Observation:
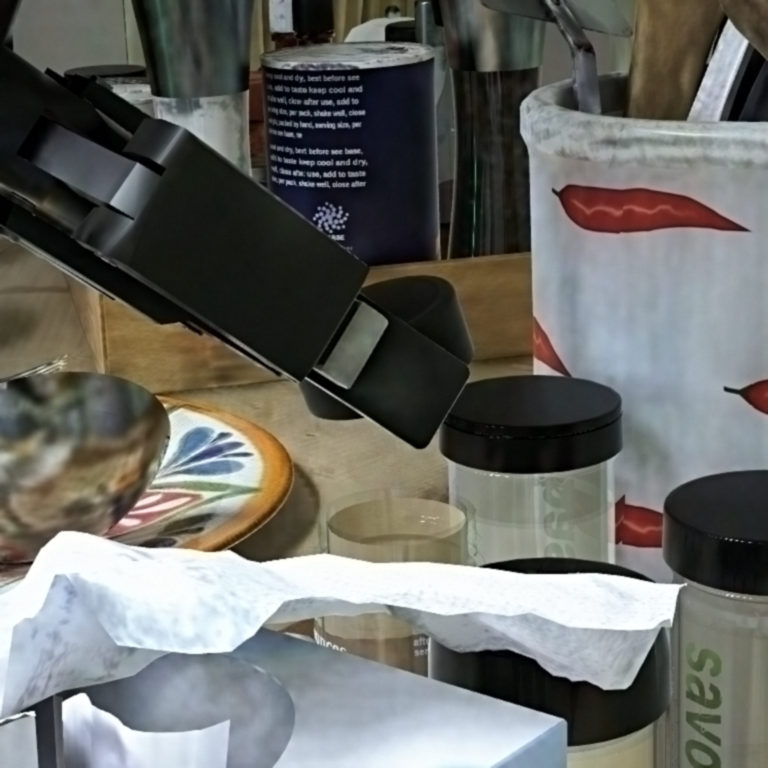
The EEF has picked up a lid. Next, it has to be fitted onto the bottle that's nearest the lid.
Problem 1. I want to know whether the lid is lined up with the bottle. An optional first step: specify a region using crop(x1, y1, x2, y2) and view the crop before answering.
crop(210, 260, 560, 610)
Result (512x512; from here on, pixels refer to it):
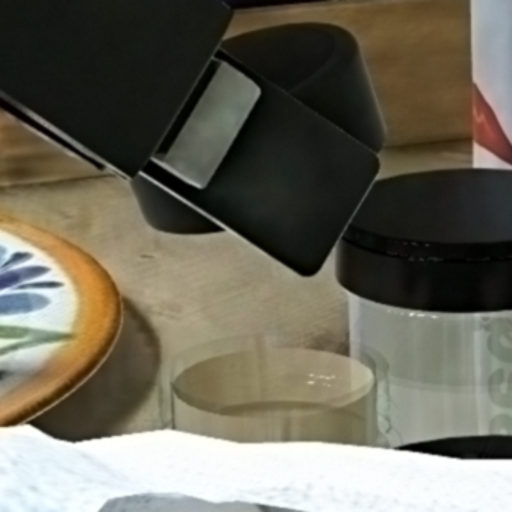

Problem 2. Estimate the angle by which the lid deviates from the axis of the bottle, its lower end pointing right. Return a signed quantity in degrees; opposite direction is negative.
17

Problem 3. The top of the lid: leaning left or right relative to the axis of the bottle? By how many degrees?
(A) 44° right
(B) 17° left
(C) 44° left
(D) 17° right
B

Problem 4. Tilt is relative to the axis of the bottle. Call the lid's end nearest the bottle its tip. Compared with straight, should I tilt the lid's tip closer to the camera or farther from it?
Closer to the camera.

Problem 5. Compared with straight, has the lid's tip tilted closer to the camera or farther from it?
Farther from the camera.

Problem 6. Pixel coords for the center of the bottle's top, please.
x=273, y=370

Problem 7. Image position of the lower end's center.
x=264, y=172

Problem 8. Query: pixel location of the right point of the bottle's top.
x=390, y=365

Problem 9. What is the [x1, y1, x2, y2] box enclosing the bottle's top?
[157, 332, 387, 411]

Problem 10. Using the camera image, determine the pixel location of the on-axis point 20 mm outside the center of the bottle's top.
x=268, y=251

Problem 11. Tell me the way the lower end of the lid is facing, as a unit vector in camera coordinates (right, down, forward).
[0.33, 0.87, 0.36]

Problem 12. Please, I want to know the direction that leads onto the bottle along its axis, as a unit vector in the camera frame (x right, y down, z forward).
[0.04, 0.96, 0.28]

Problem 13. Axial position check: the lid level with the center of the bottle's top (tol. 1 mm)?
no

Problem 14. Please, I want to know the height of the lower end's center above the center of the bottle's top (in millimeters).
33.1 mm

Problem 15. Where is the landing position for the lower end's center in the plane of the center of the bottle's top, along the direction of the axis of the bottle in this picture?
x=272, y=370
